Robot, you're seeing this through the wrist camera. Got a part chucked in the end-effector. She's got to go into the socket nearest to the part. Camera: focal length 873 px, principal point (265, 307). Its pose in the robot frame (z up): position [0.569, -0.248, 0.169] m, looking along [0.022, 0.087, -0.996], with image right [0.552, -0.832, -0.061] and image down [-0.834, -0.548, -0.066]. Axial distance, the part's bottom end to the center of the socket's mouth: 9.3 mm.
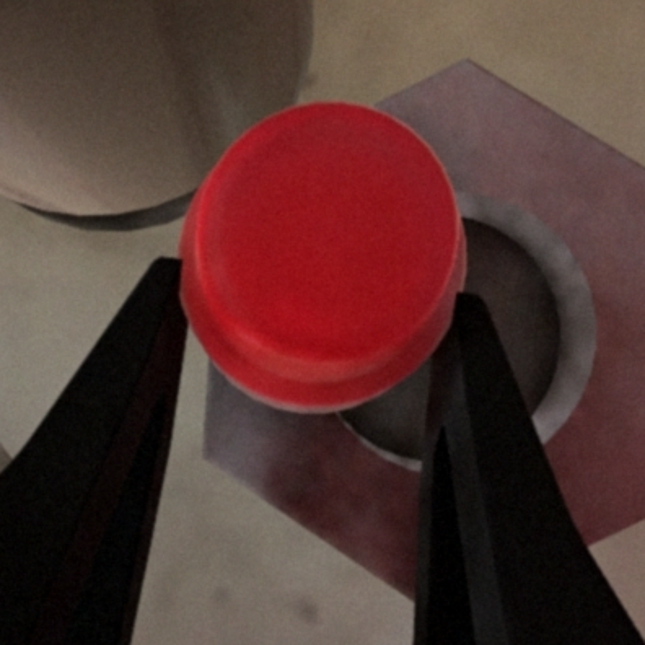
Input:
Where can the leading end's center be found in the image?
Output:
(315, 283)
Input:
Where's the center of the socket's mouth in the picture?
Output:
(453, 332)
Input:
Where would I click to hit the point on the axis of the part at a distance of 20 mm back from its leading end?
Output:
(320, 249)
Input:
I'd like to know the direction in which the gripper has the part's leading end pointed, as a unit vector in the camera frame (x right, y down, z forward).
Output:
[0.03, 0.17, 0.99]
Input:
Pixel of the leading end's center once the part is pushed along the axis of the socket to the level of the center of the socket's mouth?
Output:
(315, 289)
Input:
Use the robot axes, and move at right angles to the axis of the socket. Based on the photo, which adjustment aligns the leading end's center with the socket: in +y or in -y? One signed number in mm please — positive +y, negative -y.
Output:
-19.8
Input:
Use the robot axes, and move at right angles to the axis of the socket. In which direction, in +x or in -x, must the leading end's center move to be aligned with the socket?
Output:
+x
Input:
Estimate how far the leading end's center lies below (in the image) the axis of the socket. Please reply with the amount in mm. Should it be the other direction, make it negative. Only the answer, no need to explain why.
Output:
-6.3
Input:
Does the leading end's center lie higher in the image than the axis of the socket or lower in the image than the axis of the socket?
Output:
Higher
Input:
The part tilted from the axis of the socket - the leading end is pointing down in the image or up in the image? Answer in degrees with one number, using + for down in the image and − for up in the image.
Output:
5.8
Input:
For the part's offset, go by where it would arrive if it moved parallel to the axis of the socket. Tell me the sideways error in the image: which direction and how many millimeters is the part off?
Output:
Left, 19.6 mm
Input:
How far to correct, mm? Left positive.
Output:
-19.6 mm
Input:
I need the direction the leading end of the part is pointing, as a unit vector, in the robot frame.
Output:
[-0.10, -0.03, -0.99]
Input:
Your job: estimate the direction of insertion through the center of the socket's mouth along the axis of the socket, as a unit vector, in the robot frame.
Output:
[0.00, 0.00, -1.00]
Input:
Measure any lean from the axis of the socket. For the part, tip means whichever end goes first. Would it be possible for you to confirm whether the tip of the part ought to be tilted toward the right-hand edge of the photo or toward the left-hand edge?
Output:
It ought to be tilted toward the right-hand edge.
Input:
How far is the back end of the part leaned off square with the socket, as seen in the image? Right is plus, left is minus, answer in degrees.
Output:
2.0°
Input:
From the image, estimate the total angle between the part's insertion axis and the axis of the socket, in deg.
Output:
6.1°
